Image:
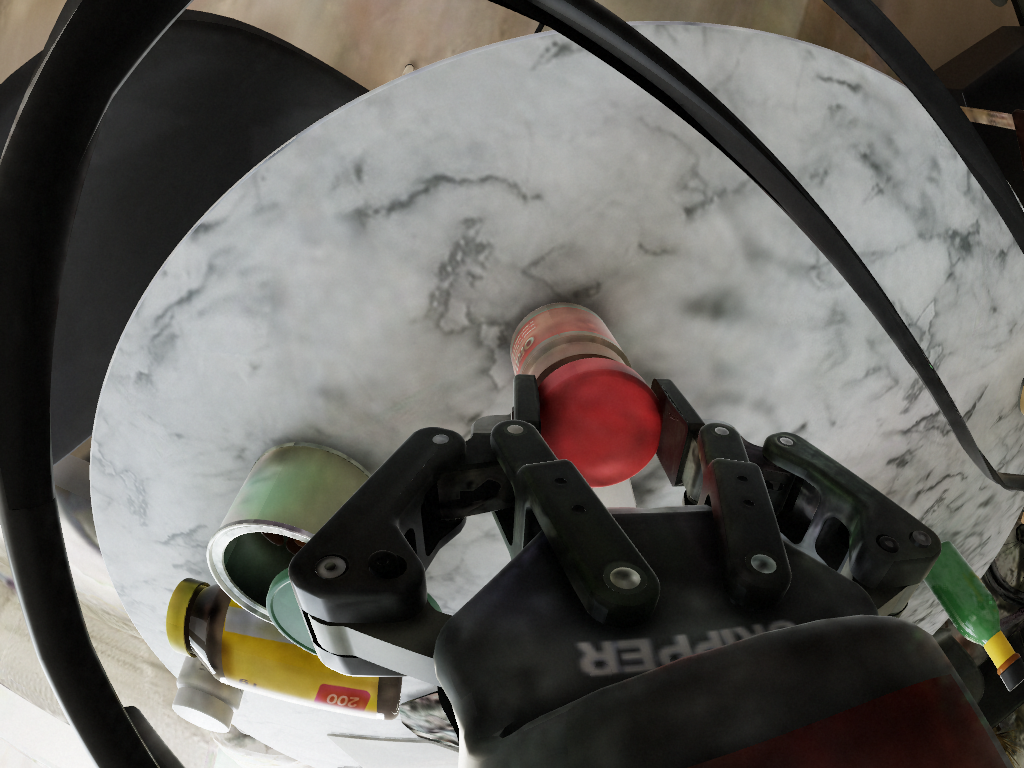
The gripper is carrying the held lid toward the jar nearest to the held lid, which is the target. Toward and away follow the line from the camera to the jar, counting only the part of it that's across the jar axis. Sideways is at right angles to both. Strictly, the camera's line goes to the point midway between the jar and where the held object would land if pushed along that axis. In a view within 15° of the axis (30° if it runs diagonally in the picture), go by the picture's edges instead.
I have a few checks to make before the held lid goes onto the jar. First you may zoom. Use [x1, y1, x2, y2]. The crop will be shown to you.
[500, 300, 690, 490]
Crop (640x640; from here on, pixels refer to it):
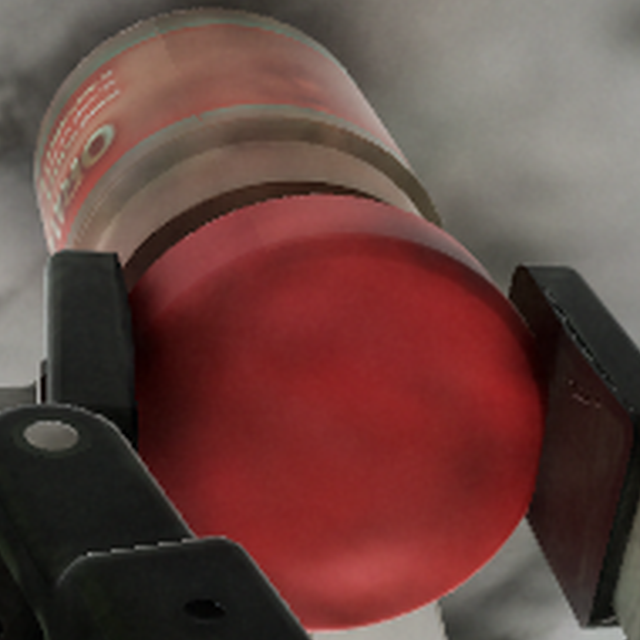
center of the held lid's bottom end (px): (311, 395)
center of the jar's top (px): (284, 350)
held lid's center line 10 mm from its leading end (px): (329, 442)
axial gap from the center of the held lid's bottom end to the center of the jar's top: 10.5 mm
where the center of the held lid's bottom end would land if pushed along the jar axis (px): (292, 342)
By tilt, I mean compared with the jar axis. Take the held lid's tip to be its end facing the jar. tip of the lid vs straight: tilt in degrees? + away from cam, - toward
+6°
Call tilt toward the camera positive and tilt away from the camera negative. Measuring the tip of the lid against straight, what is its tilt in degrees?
-6°
